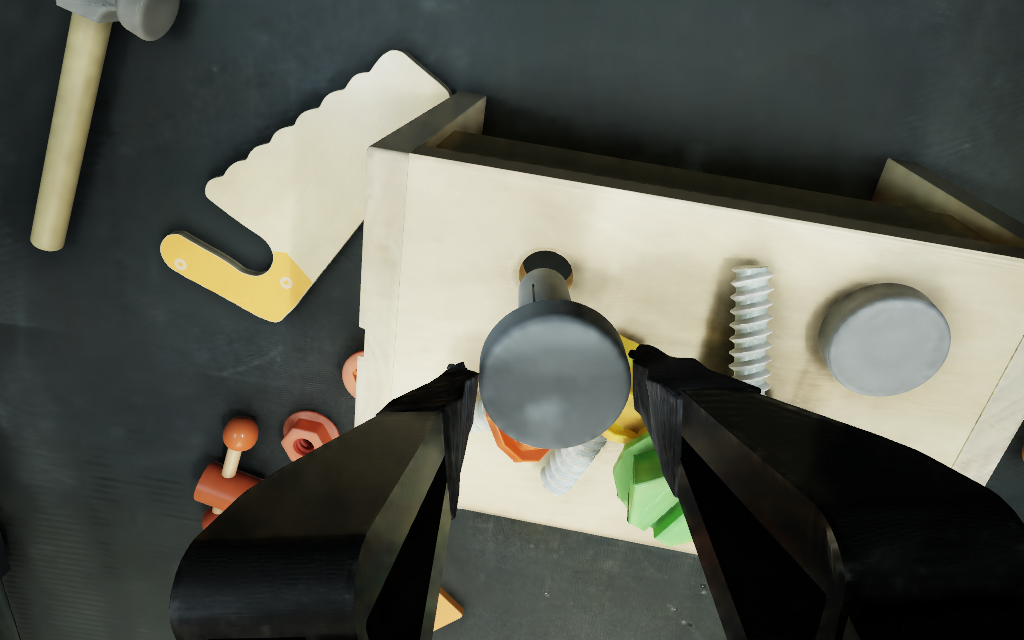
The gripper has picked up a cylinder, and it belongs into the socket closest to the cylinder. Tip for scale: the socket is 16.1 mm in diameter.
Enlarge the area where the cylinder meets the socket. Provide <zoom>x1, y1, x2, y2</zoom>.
<zoom>440, 200, 630, 390</zoom>
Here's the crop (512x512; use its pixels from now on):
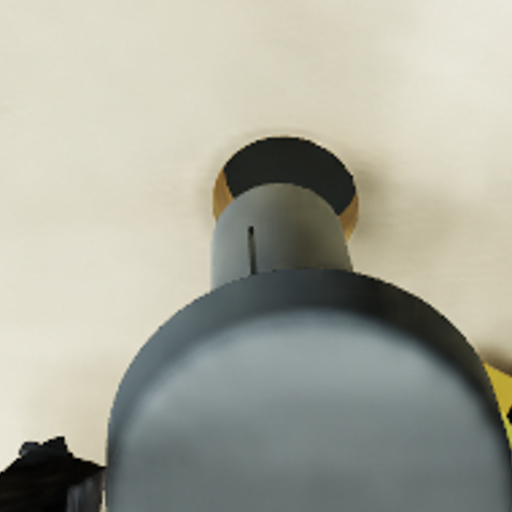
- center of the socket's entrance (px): [285, 205]
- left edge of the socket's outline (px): [212, 191]
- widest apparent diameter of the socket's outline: 146 px
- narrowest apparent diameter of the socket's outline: 135 px
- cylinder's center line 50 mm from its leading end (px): [307, 476]
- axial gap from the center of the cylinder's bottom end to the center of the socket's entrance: 11 mm
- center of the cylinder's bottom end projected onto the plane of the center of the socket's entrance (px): [285, 204]
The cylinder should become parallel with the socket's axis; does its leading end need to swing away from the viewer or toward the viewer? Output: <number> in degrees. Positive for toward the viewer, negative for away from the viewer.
3
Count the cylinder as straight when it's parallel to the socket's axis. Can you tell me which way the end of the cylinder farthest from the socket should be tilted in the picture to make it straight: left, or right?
Left
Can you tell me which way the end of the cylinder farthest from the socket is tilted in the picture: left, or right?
Right
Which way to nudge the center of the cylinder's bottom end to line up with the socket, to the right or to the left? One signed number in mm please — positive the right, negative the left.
0
